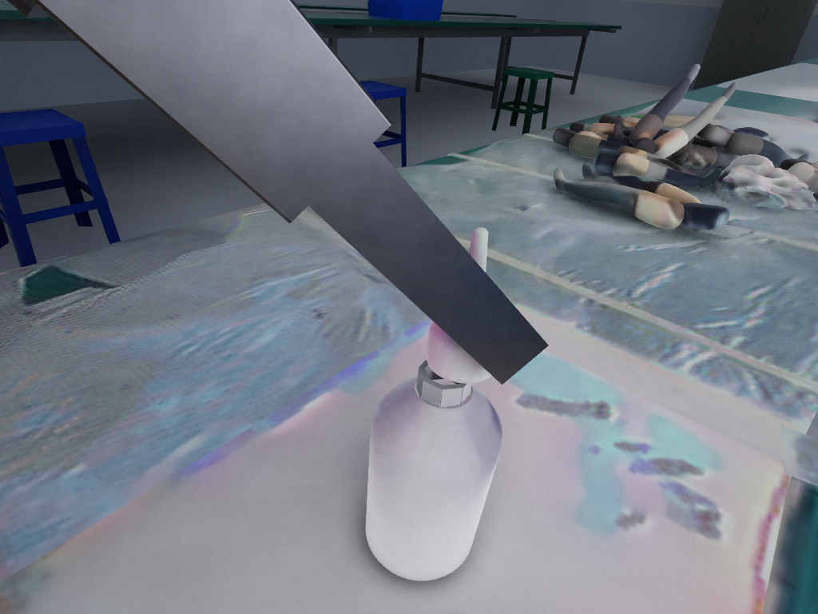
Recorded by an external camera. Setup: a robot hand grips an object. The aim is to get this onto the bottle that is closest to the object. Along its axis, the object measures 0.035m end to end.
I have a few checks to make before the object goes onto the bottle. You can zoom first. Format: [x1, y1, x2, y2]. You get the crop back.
[270, 140, 580, 450]
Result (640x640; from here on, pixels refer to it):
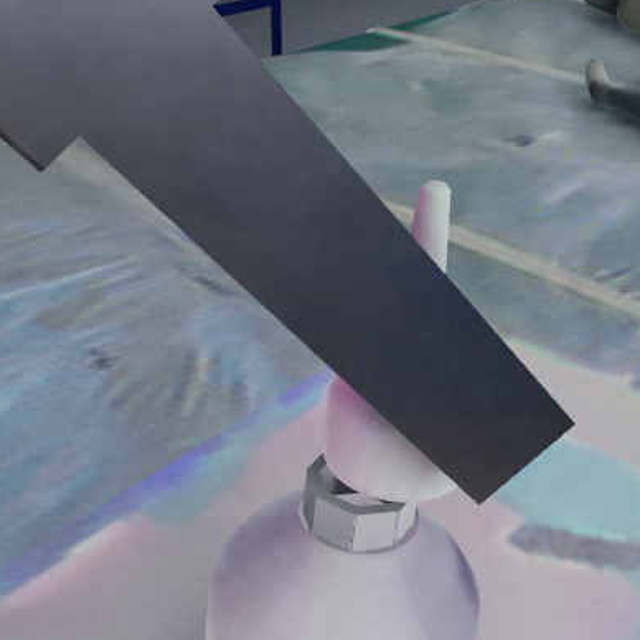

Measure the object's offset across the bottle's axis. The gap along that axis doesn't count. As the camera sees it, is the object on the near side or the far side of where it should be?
the far side

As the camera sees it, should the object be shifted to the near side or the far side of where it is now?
the near side

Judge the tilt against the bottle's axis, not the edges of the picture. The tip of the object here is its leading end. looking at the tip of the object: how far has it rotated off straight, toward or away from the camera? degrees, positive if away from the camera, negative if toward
+6°

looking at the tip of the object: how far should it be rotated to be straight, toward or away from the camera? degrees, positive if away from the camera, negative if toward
-6°

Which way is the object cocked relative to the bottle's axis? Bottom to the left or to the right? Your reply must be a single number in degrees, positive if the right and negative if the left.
1

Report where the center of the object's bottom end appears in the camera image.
(395, 456)

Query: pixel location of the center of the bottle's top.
(362, 478)

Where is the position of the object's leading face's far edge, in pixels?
(401, 408)

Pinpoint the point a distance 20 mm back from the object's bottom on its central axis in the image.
(416, 313)

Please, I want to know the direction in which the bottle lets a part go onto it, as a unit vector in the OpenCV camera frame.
[-0.07, 0.85, 0.53]

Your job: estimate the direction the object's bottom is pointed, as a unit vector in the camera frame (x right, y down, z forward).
[-0.04, 0.79, 0.62]

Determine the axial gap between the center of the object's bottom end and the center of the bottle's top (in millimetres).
2.5

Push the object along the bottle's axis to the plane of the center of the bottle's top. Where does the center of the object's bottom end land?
(392, 473)

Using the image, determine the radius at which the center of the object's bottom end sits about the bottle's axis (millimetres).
3.7

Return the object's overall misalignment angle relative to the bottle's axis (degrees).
6
